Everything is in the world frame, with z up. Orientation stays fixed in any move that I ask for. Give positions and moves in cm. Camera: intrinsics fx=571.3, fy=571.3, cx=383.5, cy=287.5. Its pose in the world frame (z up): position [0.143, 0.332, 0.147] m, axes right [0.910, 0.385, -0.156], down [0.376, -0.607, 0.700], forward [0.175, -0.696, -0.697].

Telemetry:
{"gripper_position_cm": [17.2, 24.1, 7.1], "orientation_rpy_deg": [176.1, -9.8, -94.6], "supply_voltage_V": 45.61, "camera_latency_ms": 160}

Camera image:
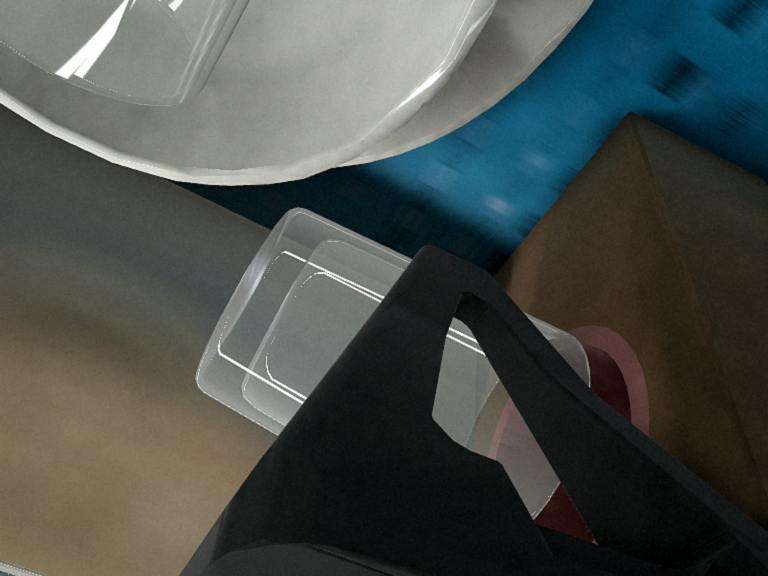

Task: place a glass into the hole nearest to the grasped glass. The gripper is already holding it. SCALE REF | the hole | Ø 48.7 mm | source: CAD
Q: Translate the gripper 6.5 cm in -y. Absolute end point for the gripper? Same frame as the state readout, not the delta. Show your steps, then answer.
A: Now at [17.2, 24.1, 7.1]
Move by [0.0, -6.5, 0.0]
x: 17.2 + 0.0 = 17.2
y: 24.1 - 6.5 = 17.6
z: 7.1 + 0.0 = 7.1
=> [17.2, 17.6, 7.1]
